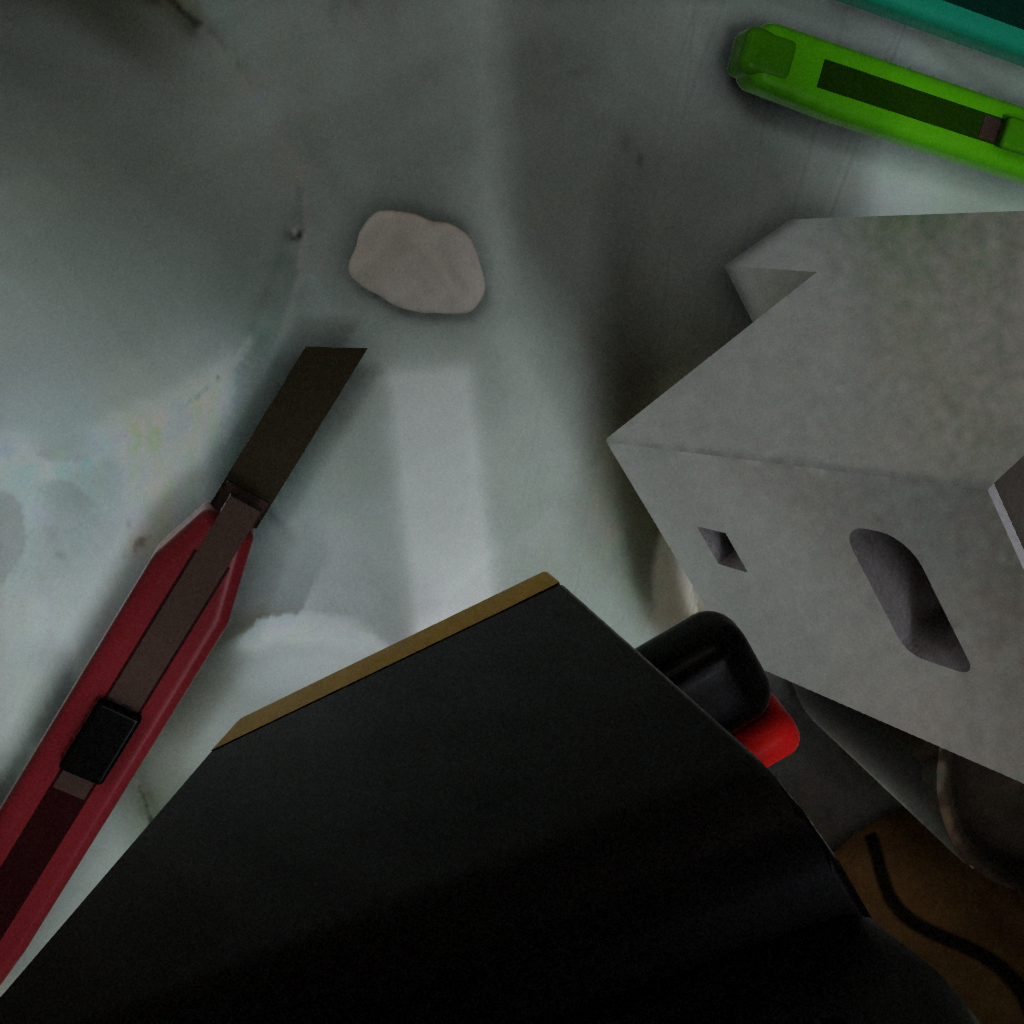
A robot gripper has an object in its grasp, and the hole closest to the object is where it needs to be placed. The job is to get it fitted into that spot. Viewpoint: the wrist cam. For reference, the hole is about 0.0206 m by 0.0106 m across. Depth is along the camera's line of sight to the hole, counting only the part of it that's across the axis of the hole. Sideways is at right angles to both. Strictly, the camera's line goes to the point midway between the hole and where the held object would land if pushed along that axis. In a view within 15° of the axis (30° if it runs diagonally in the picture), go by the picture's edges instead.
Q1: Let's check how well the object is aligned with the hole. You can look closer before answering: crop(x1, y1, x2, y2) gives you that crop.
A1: crop(614, 460, 1024, 870)
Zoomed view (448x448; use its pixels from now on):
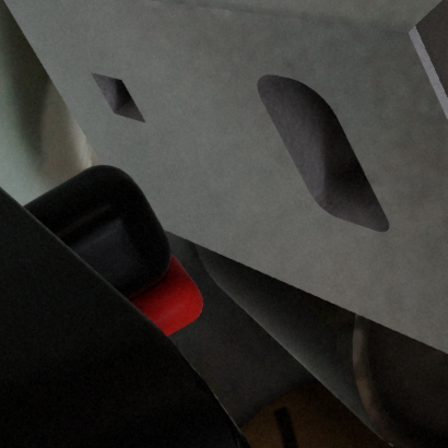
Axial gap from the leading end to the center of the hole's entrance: 17 mm
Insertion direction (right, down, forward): [0.76, -0.60, 0.24]
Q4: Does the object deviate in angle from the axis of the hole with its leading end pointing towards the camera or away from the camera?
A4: Towards
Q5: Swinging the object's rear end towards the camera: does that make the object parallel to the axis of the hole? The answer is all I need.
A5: Yes
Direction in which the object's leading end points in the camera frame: [0.85, -0.52, -0.06]
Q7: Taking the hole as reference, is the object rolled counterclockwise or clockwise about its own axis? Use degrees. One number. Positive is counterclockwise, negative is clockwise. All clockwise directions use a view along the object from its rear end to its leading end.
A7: -1
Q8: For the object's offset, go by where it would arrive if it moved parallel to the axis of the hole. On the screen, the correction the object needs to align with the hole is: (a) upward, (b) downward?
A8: (b) downward
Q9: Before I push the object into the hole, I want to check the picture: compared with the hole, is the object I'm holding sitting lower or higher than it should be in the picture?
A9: higher
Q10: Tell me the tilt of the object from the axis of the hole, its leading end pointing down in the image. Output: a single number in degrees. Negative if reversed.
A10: 12
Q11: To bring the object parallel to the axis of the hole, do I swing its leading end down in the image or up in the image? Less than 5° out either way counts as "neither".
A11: Up
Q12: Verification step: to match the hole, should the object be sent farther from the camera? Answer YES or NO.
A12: NO
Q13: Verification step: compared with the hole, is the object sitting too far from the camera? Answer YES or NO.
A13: YES
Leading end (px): (163, 230)
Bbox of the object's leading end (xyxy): [120, 158, 211, 308]
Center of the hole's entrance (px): (320, 152)
